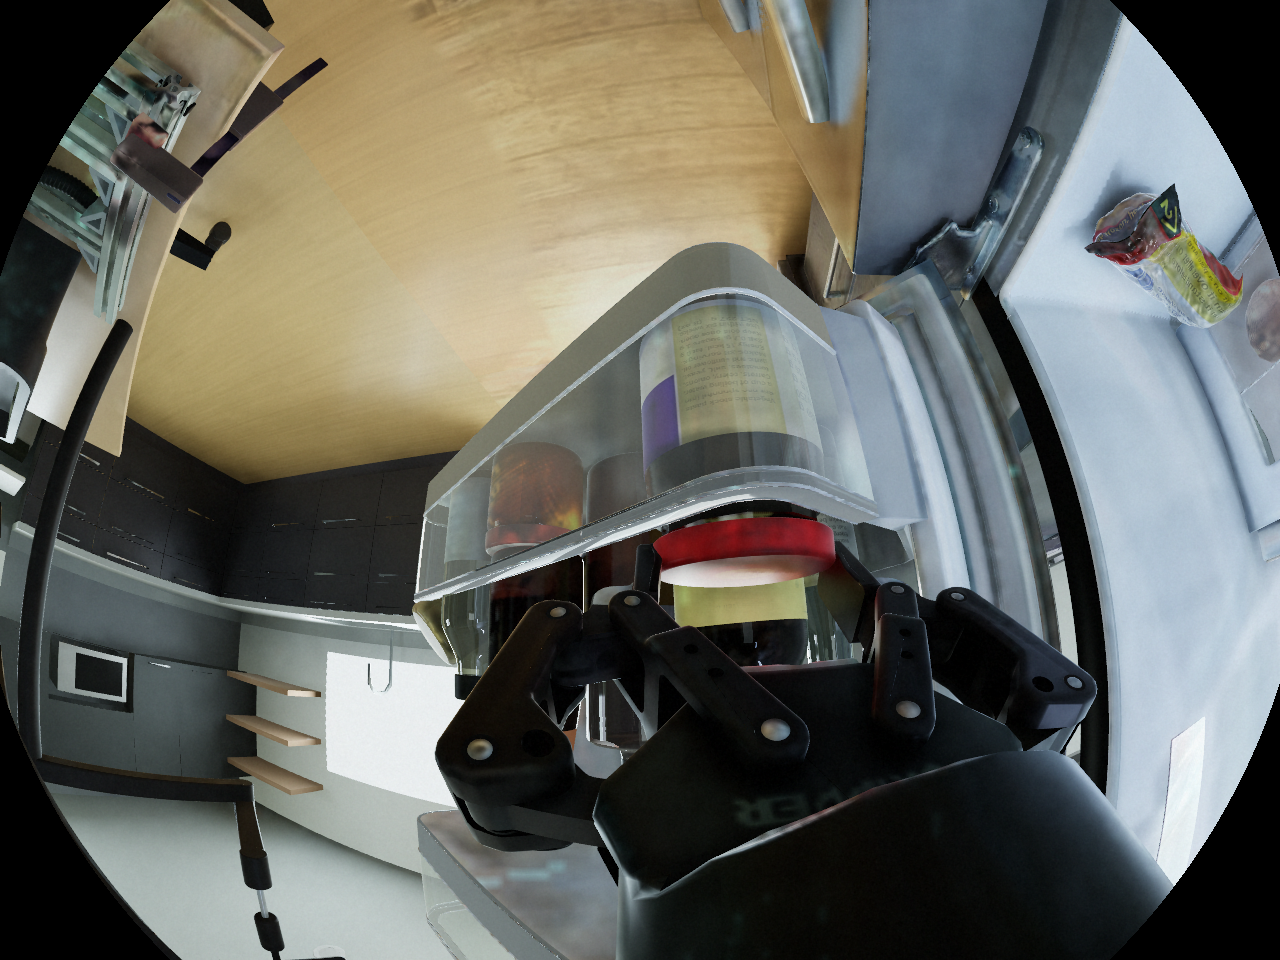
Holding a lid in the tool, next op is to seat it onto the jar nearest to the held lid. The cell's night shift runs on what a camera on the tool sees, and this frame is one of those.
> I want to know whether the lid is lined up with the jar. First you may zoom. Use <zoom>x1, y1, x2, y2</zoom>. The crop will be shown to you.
<zoom>590, 340, 920, 670</zoom>
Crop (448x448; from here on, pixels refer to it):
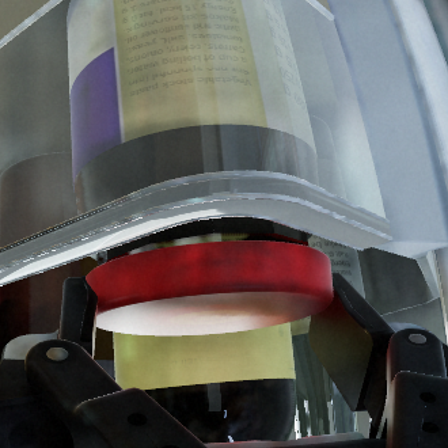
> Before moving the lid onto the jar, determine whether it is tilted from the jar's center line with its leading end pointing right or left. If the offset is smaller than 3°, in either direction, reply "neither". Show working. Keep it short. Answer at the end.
Leading end at (207, 276)
10 mm back along its center line: (210, 314)
If it were straight, that would be at (210, 313)
The difference has a component of 0.7 px left
At about 3.9 px/mm, that's 0.7 / 3.9 = 0.2 mm
Its back end leans asin(0.2 / 10) = 1° that way, so its leading end points right
=> neither
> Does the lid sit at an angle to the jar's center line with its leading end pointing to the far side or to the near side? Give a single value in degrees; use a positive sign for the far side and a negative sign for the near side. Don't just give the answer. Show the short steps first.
Leading end at (207, 276)
10 mm back along its center line: (210, 314)
If it were straight, that would be at (210, 313)
The difference has a component of 0.0 px to the far side
At about 0.68 px/mm, that's 0.0 / 0.68 = 0.0 mm
Its back end leans asin(0.0 / 10) = 0° that way
=> 0
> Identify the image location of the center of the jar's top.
(205, 268)
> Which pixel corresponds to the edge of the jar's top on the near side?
(202, 236)
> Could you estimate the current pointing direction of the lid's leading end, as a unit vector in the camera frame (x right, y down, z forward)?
[-0.01, -0.93, 0.37]
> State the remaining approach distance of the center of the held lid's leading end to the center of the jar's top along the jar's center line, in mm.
3.1 mm
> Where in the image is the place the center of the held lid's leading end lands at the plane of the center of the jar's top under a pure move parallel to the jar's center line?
(206, 264)
